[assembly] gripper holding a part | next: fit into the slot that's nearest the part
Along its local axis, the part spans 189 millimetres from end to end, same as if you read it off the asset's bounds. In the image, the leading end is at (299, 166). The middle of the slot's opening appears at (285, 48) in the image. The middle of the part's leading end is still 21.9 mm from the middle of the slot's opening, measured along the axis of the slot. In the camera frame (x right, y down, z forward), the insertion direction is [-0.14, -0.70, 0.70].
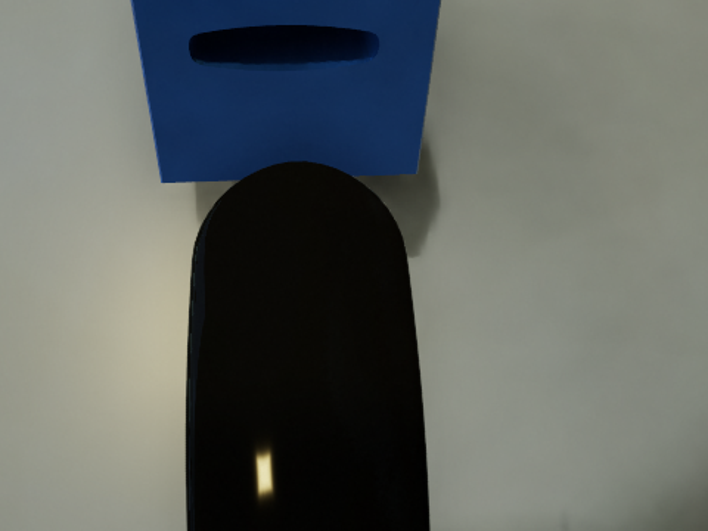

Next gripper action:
Swing the part's tail end 4° right and 22° towards the camera, pivoting on its leading end. Then guide it straight in.
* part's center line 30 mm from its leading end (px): (307, 493)
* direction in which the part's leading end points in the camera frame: [-0.06, -0.92, 0.40]
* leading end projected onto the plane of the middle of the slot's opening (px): (286, 48)
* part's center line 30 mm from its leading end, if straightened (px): (328, 441)
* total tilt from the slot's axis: 22°
